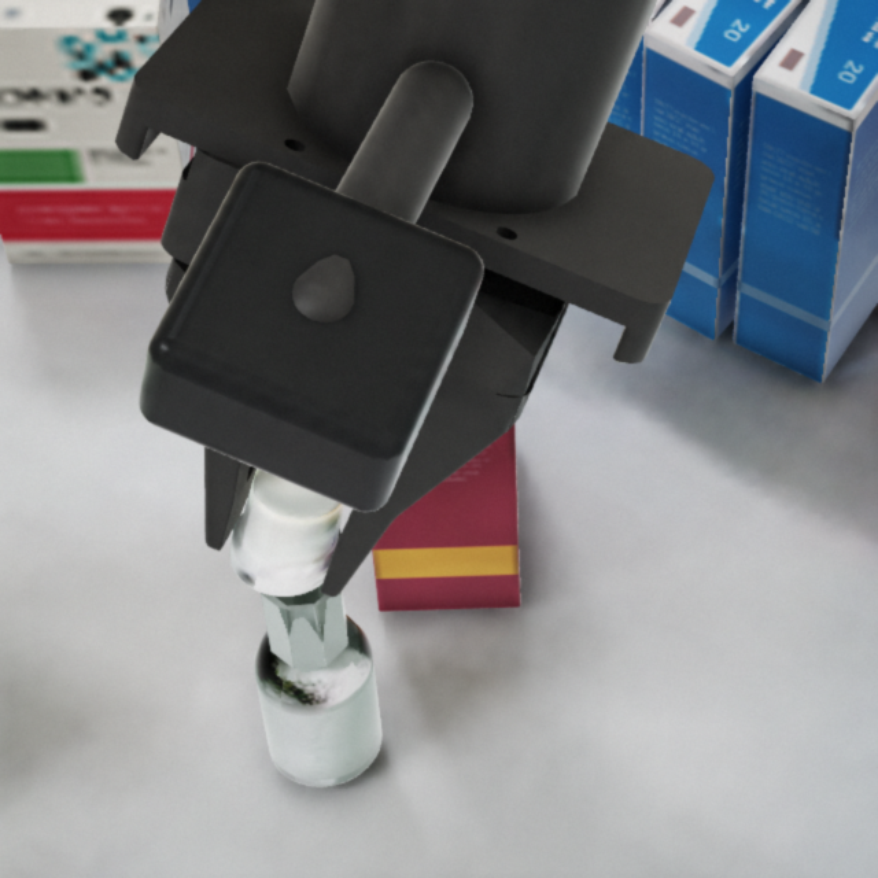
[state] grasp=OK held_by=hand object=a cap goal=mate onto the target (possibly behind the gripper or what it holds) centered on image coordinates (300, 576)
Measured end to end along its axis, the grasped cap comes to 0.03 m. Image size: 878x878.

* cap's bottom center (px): (283, 554)
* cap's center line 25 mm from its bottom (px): (298, 494)
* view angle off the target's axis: 32.5°
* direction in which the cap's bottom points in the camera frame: [-0.17, 0.51, 0.84]
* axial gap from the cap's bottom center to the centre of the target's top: 5.8 mm
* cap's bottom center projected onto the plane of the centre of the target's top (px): (285, 569)
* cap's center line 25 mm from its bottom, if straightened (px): (272, 486)
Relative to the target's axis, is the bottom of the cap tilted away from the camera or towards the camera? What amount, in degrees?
away, 5.6°
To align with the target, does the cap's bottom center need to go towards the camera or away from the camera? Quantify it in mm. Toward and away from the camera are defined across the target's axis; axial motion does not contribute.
towards, 2.3 mm
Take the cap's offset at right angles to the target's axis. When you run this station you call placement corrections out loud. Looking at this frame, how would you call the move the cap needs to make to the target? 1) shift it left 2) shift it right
2
